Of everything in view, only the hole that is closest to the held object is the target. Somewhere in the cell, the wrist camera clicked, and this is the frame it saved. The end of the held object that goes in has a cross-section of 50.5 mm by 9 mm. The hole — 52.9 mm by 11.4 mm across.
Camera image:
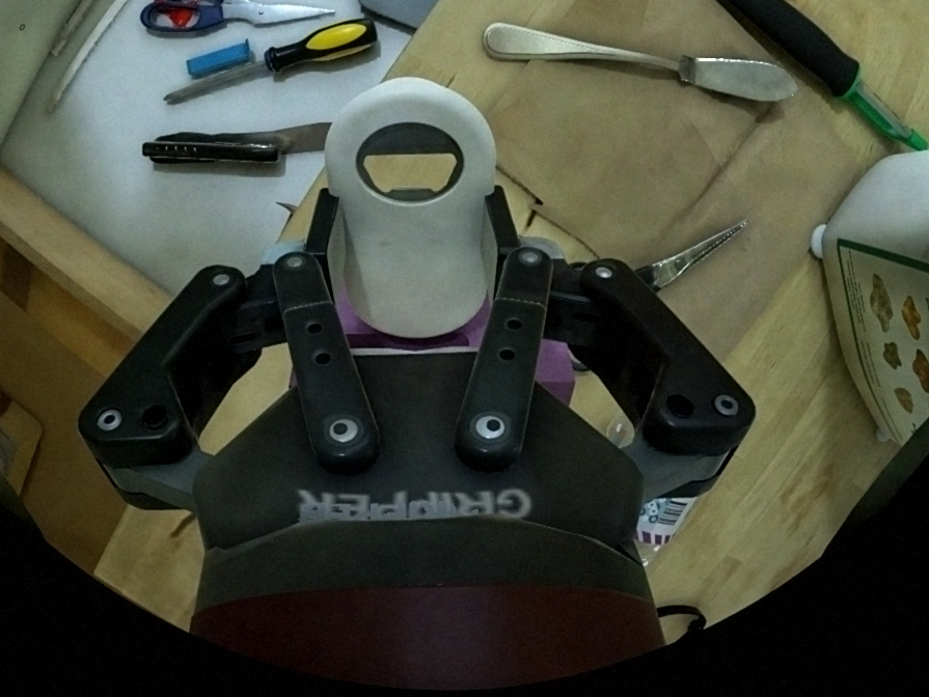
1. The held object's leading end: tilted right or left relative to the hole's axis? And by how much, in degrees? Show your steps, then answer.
Leading end at (417, 333)
50 mm back along its center line: (413, 236)
If it were straight, that would be at (412, 230)
The difference has a component of 0.3 px right
At about 3.07 px/mm, that's 0.3 / 3.07 = 0.1 mm
Its back end leans asin(0.1 / 50) = 0° that way
Final answer: 0°
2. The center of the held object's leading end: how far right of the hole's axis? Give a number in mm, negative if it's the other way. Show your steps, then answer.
Leading end at (417, 333), hole at (399, 344)
Gap along the axis ≈ 0.4 mm
Pushed straight in, it lands at (417, 334)
Its miss has a component of 18.9 px right
Scale that way ≈ 2.62 px/mm
Offset = 18.9 / 2.62 = 7.2 mm
Final answer: 7.2
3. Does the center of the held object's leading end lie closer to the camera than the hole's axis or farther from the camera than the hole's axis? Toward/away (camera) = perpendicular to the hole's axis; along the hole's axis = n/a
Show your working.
Leading end at (417, 333), hole at (399, 344)
Gap along the axis ≈ 0.4 mm
Pushed straight in, it lands at (417, 334)
Its miss has a component of 9.3 px farther from the camera
Scale that way ≈ 1.94 px/mm
Offset = 9.3 / 1.94 = 4.8 mm
Final answer: farther
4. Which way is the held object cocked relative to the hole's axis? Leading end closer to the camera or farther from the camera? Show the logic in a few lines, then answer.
If it were straight, the held object would be seen about 42° from end-on
It's seen about 39° from end-on
Its back end leans 42 - 39 = 3° closer to the camera, so its leading end points farther from the camera
Final answer: farther
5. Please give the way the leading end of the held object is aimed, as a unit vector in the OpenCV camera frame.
[0.02, 0.74, 0.67]
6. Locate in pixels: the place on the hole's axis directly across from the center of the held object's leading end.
(399, 343)
